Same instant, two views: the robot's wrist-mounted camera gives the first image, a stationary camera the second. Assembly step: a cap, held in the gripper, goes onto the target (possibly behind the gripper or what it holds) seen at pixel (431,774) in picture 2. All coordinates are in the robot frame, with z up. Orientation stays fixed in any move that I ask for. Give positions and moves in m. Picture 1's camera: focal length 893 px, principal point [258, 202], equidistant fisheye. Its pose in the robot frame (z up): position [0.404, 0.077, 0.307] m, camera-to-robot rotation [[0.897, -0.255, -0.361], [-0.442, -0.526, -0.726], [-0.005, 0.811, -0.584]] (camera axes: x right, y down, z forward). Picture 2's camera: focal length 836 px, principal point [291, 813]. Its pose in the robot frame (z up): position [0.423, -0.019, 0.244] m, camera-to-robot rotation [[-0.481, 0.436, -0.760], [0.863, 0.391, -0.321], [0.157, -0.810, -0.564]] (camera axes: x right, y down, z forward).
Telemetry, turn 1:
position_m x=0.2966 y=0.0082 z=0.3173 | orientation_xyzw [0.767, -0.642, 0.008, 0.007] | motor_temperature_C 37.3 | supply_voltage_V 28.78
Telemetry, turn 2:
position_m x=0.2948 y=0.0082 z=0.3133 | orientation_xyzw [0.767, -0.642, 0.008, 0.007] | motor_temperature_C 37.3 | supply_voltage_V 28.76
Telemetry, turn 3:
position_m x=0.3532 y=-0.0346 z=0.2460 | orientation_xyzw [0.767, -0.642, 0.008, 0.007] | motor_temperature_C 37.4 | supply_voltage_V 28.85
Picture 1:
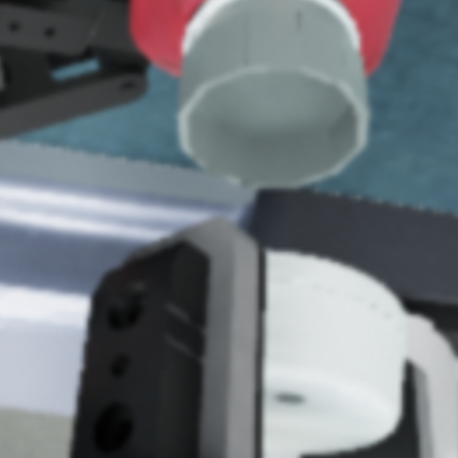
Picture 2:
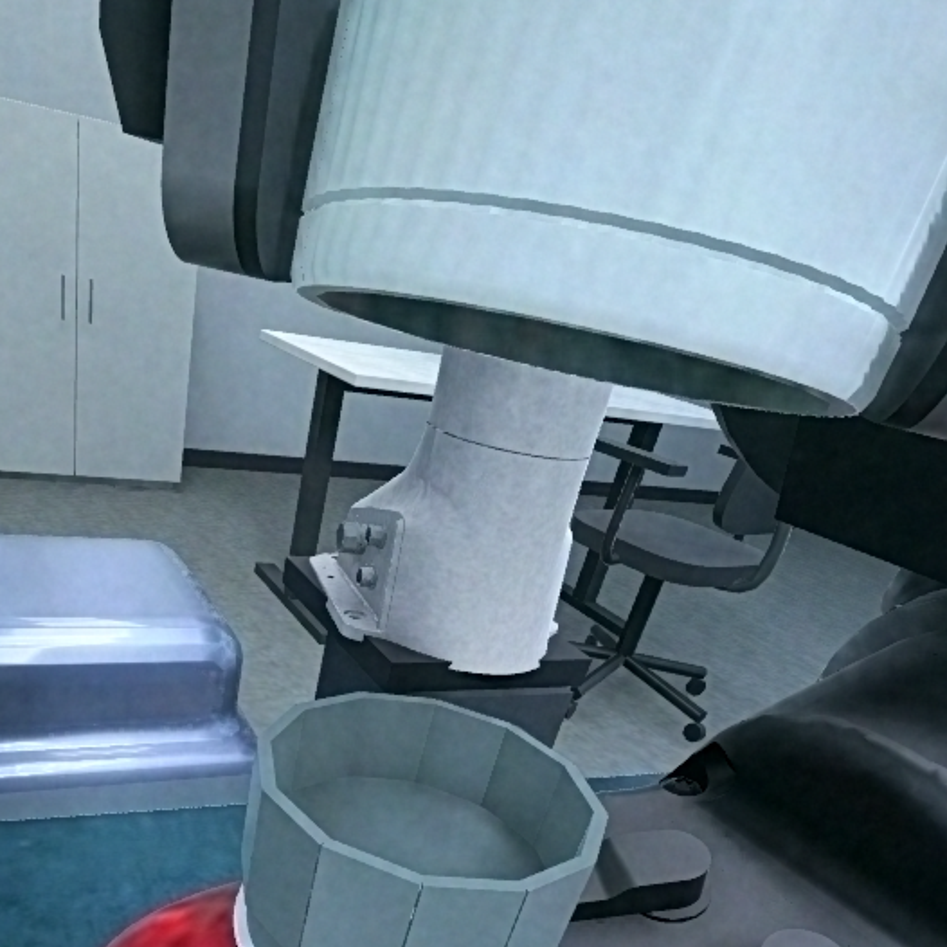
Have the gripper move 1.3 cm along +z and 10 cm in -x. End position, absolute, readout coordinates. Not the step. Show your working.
Now at x=0.3532 y=-0.0346 z=0.2460
Move by x=-0.1000 y=0.0000 z=0.0130
x: 0.3532 - 0.1000 = 0.2532
y: -0.0346 + 0.0000 = -0.0346
z: 0.2460 + 0.0130 = 0.2590
=> x=0.2532 y=-0.0346 z=0.2590
